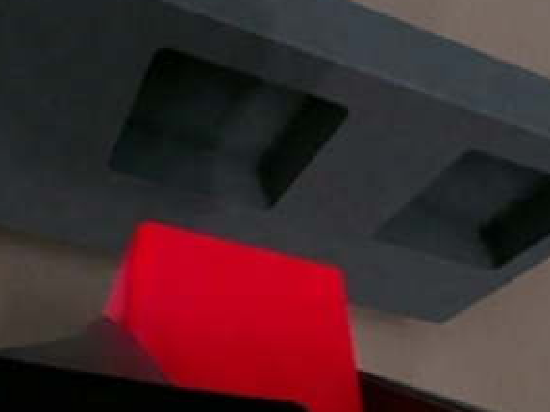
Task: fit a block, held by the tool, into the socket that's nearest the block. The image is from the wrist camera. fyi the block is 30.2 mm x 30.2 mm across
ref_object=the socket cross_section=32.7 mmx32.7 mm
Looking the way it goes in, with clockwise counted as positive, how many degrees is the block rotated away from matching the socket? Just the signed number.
-2
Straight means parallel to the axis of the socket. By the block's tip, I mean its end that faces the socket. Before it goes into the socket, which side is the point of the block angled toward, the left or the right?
It's angled toward the left.
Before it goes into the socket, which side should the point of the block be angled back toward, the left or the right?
It should be angled back toward the right.
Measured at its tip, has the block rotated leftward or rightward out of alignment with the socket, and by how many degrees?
Leftward, 2°
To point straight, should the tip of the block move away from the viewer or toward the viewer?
toward
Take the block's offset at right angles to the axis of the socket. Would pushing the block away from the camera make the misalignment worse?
Yes
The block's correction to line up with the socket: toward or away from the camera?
Toward
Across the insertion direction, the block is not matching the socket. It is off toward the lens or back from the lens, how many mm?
Back from the lens, 1.8 mm.
